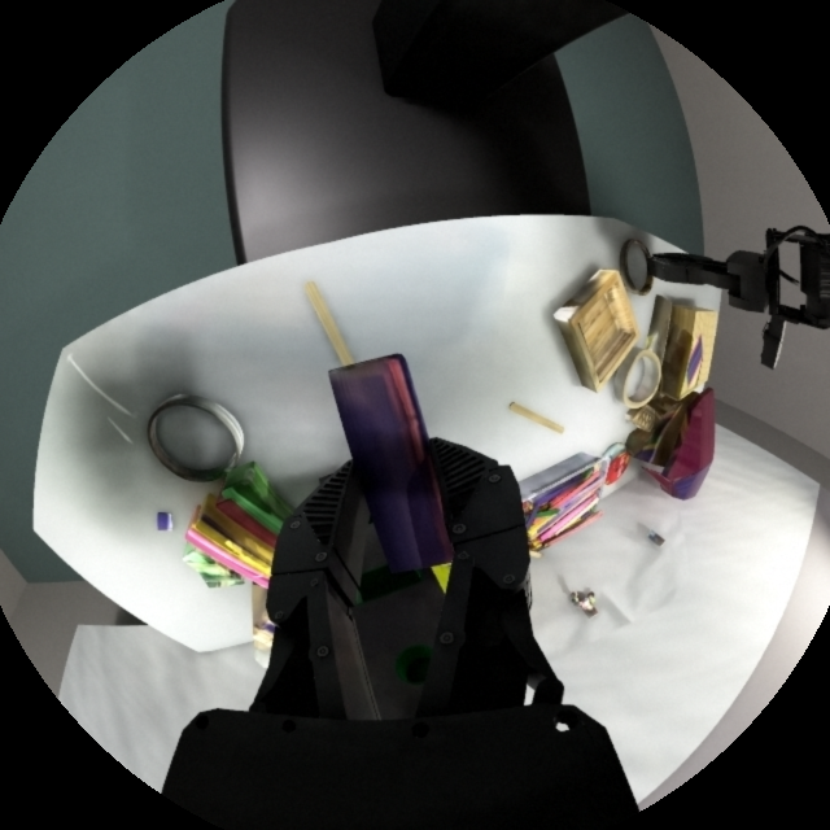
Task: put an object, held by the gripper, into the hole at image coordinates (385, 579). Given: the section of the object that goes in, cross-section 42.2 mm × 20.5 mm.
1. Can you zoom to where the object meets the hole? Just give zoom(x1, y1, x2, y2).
zoom(200, 230, 620, 650)
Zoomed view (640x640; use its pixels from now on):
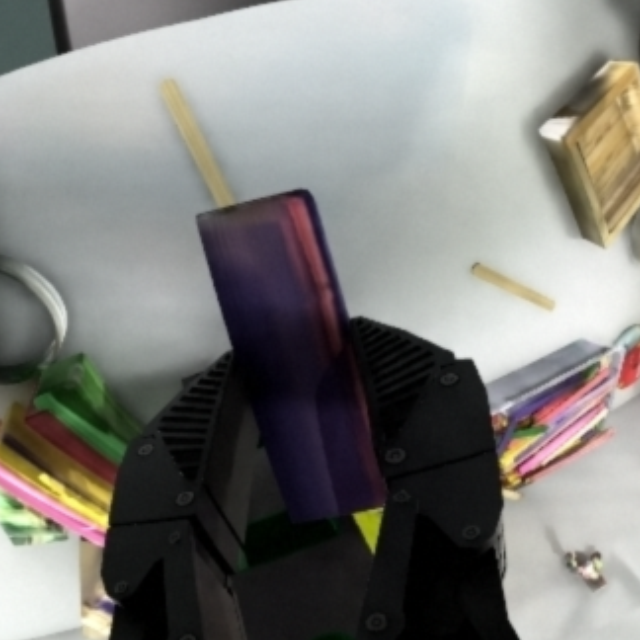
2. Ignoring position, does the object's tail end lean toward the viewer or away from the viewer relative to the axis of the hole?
Away
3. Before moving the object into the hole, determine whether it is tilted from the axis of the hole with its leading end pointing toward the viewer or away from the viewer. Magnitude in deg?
Toward, 13°
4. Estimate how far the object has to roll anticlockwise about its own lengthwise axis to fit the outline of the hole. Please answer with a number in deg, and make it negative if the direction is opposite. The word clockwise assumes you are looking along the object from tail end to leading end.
16
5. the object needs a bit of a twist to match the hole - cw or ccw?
ccw
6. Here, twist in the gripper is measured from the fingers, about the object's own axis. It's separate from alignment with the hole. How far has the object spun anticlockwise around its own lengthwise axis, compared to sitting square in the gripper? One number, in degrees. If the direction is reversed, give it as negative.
0
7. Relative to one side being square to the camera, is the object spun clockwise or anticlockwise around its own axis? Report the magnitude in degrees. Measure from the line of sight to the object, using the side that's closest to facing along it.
Clockwise, 9°
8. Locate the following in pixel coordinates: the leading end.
(344, 502)
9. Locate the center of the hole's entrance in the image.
(282, 533)
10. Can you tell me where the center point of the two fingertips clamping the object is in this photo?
(304, 365)
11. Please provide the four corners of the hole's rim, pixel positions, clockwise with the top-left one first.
(229, 531), (321, 497), (338, 533), (239, 570)
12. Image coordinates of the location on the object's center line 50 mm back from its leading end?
(312, 398)
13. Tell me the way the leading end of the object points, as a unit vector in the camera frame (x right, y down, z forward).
[0.24, 0.94, 0.24]
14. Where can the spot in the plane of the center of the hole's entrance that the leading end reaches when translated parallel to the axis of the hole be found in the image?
(349, 514)
